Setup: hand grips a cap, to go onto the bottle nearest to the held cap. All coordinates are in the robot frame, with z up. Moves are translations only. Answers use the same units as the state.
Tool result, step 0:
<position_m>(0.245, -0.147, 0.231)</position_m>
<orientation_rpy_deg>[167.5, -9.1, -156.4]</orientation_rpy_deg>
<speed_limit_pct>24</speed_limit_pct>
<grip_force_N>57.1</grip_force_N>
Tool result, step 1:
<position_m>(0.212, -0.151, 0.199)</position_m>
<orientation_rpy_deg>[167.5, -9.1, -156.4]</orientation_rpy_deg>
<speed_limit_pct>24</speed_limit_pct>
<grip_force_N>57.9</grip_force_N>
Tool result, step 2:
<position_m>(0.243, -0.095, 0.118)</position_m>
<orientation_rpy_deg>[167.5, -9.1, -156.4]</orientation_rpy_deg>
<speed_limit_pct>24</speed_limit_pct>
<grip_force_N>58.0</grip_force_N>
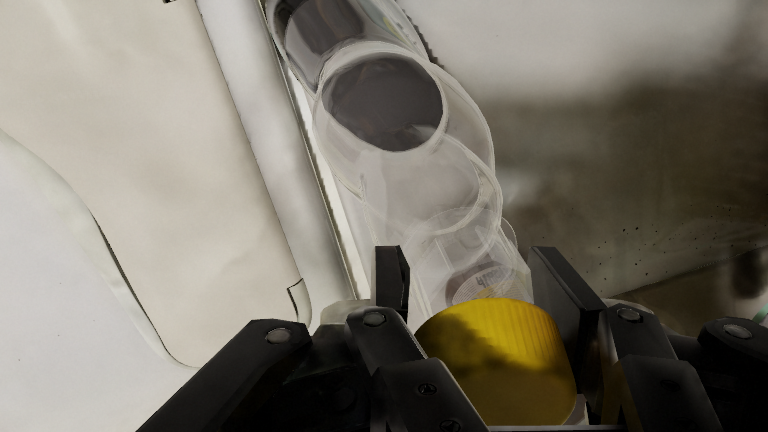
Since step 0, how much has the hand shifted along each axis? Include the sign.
(-0.002, 0.052, -0.113)
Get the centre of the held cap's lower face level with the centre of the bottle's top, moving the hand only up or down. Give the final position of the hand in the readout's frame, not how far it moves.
(0.243, -0.095, 0.104)
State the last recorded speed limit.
24%
